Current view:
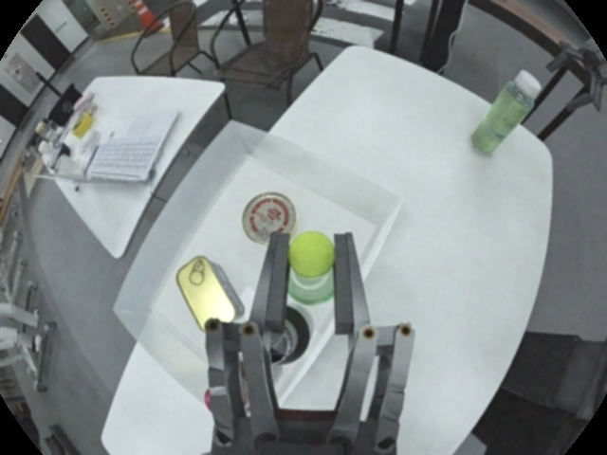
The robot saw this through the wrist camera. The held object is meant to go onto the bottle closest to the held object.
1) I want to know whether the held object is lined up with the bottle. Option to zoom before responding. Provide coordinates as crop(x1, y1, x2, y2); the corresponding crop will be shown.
crop(270, 210, 370, 310)
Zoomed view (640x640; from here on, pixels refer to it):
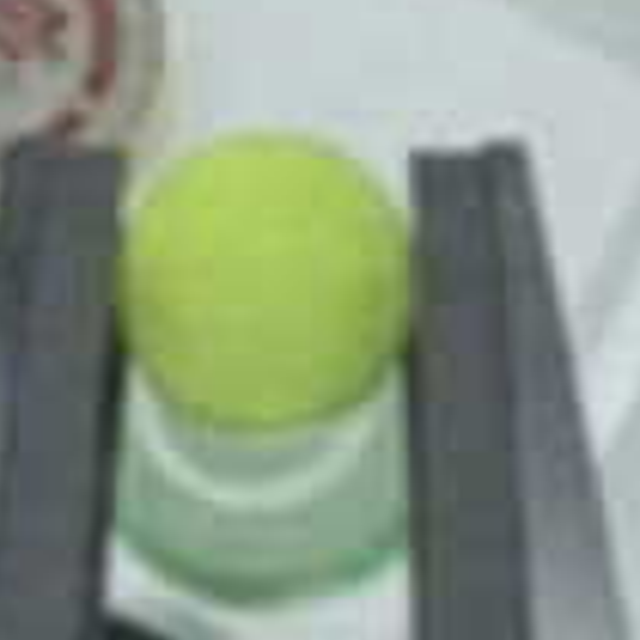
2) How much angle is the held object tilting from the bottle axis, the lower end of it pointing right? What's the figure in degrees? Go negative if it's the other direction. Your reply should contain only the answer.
-3
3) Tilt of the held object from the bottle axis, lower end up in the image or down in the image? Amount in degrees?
0°
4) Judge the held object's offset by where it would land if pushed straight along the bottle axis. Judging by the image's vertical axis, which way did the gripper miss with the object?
Up
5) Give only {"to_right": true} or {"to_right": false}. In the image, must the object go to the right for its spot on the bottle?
{"to_right": false}
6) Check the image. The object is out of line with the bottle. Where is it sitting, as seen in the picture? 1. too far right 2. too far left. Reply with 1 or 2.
1
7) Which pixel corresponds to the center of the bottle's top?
[246, 374]
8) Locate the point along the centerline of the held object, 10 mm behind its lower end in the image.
[265, 283]
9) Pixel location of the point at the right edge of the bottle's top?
[357, 372]
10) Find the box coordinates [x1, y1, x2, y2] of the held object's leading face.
[122, 158, 412, 443]
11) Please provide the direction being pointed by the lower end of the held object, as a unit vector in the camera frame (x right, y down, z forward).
[0.05, 0.27, 0.96]
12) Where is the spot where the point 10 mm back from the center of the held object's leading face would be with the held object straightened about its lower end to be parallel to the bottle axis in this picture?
[259, 283]
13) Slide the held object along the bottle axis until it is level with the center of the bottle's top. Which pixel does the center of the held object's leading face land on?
[279, 323]
